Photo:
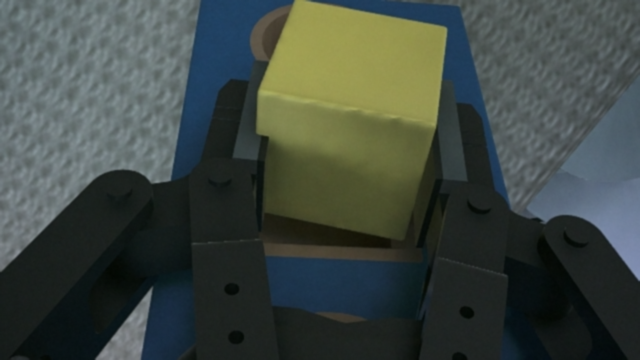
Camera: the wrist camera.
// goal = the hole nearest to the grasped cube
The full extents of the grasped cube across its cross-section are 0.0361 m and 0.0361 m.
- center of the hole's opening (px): [326, 186]
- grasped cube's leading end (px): [340, 173]
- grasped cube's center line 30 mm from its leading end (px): [355, 78]
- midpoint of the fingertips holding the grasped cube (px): [348, 114]
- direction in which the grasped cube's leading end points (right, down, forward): [-0.09, 0.69, 0.72]
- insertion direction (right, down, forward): [-0.10, 0.67, 0.74]
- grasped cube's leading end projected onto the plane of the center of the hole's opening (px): [339, 180]
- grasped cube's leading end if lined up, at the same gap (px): [327, 179]
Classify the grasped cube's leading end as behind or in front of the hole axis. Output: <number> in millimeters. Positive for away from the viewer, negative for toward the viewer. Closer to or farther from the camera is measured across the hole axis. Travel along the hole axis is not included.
+2.7
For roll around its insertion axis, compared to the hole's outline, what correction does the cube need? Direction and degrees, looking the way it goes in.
Counterclockwise 11.9°
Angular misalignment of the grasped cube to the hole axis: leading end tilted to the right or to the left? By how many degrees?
right, 0.4°
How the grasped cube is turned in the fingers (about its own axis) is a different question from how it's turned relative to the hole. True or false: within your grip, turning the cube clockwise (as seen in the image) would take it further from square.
True
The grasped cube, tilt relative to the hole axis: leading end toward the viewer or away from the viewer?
toward
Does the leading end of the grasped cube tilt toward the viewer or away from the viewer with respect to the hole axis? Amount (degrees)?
toward, 1.7°
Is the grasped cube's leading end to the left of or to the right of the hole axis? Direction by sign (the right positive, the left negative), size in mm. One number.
+2.8
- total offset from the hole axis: 3.9 mm
